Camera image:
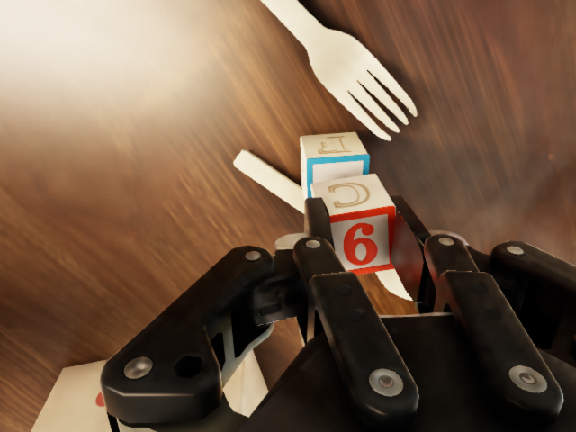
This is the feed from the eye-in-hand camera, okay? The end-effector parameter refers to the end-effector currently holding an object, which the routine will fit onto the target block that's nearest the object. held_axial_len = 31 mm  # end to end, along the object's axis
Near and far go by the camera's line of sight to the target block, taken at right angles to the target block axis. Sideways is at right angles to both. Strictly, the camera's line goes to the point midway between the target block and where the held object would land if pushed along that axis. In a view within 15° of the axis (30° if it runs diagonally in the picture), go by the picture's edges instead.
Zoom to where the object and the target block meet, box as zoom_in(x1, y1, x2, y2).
zoom_in(250, 90, 420, 260)
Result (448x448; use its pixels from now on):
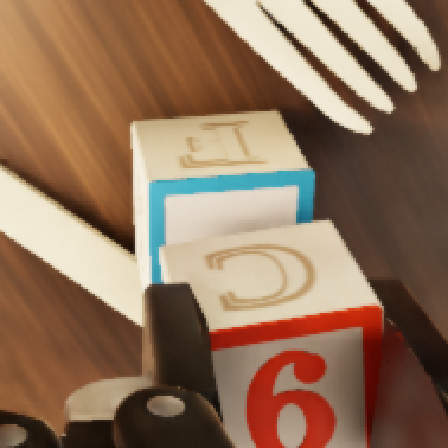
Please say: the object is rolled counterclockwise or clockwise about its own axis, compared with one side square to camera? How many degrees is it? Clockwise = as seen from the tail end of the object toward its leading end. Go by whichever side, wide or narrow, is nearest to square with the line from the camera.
clockwise, 9.9 degrees
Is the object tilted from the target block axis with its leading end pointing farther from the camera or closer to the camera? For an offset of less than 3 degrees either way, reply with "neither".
neither
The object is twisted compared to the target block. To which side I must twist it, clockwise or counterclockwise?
Clockwise
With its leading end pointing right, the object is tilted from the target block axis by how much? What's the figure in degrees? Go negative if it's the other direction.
+0.8
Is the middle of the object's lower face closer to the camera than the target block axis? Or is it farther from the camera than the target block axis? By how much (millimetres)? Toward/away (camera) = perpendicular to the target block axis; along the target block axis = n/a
farther, 6.4 mm
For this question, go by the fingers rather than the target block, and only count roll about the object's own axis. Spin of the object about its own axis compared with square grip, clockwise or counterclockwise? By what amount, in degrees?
counterclockwise, 9.3 degrees
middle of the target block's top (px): (229, 251)
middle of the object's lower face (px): (251, 308)
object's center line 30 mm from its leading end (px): (282, 407)
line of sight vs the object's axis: 30.6 degrees
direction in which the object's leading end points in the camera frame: [-0.03, -0.50, 0.86]
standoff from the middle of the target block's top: 10.5 mm
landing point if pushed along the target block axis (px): (242, 280)
